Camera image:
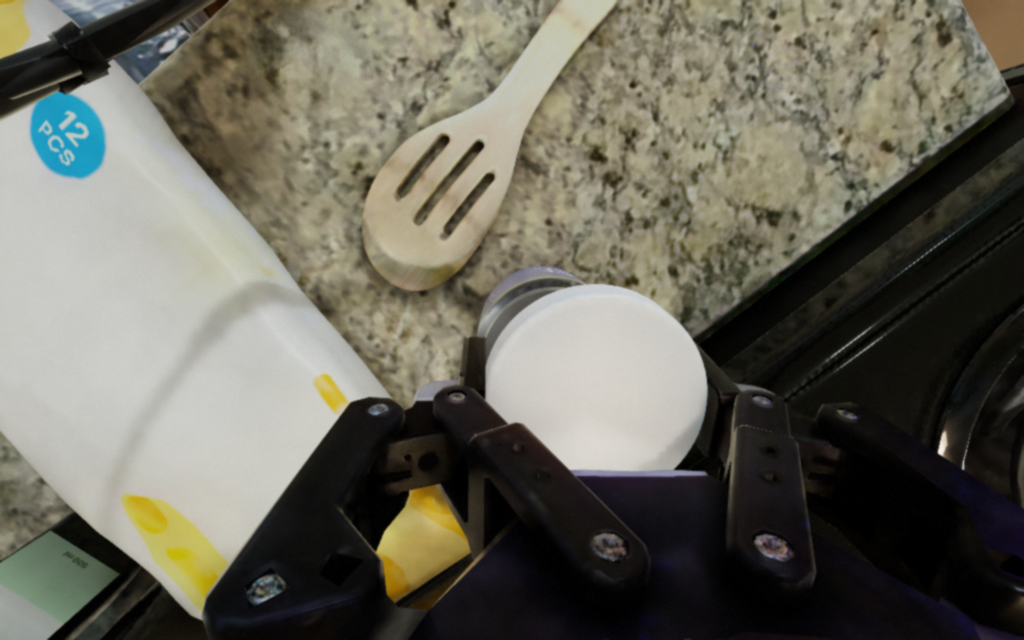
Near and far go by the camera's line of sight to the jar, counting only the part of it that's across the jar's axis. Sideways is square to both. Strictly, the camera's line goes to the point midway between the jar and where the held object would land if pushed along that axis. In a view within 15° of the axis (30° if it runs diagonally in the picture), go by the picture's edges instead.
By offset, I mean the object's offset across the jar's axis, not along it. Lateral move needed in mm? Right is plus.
-6 mm
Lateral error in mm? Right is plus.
6 mm
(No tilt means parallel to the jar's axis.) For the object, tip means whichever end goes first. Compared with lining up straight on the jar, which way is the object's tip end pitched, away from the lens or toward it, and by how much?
Toward the lens, 5°
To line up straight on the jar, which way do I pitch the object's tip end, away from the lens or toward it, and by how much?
Away from the lens, 5°
